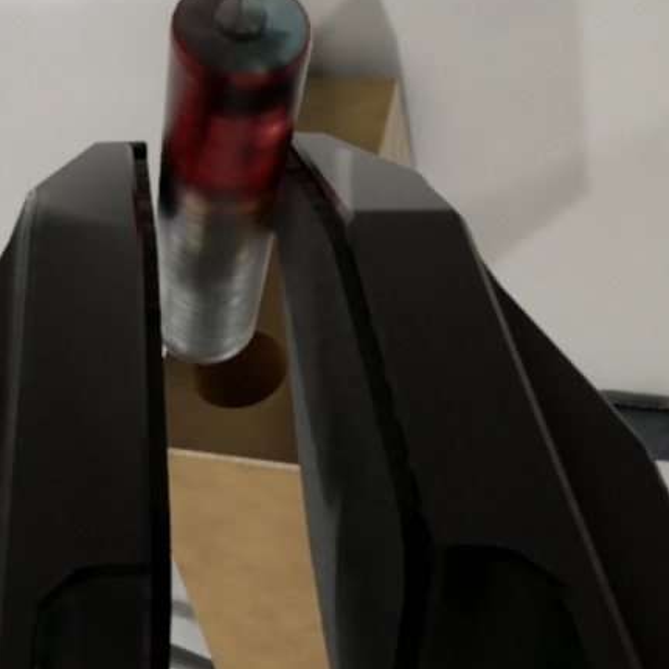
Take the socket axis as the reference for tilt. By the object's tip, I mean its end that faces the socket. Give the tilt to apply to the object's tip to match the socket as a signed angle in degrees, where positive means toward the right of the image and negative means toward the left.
+12°
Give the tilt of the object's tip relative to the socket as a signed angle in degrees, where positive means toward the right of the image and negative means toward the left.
-12°
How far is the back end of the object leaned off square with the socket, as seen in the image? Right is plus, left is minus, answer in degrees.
12°
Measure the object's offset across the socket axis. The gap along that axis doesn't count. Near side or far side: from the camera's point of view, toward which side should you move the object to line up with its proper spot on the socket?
Far side
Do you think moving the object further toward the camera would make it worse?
Yes
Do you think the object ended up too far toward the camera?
Yes
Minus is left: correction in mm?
2.2 mm
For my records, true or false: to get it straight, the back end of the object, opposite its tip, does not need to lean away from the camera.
False
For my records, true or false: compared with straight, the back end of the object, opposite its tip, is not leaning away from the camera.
True
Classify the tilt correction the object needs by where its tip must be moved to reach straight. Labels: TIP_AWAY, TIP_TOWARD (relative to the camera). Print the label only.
TIP_TOWARD
